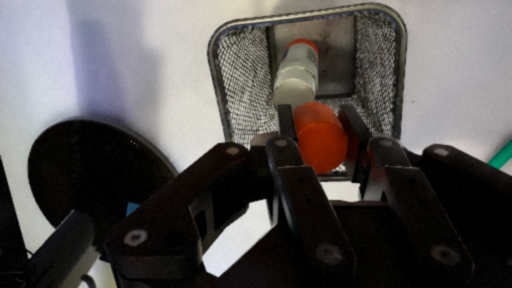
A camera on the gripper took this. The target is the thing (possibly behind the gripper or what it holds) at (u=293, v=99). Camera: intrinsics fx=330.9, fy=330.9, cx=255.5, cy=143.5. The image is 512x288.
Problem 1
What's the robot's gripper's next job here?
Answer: Swing the held cap's tail end 9° left and 3° to the far side, pivoting on its leading end. Move the held cap 11.4 mm left and 7.1 mm to the near side. Then push it straight on.
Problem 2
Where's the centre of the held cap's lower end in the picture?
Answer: (311, 126)
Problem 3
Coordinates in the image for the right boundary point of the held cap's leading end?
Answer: (338, 127)
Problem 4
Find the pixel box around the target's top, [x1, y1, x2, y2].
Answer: [272, 78, 314, 118]
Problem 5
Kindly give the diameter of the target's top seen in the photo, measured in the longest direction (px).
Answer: 43
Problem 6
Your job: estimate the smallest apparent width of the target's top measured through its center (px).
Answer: 39
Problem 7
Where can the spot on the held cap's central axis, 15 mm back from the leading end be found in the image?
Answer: (316, 139)
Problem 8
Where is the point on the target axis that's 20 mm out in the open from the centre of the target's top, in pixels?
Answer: (290, 113)
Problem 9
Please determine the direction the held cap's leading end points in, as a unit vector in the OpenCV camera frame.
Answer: [0.01, -0.46, 0.89]
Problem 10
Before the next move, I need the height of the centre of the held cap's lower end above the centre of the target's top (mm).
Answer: 18.6
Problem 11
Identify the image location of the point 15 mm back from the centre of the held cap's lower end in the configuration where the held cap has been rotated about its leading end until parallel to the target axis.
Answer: (311, 140)
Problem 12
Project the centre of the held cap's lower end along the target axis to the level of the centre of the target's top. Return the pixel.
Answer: (312, 112)
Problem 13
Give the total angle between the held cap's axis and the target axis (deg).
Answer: 9
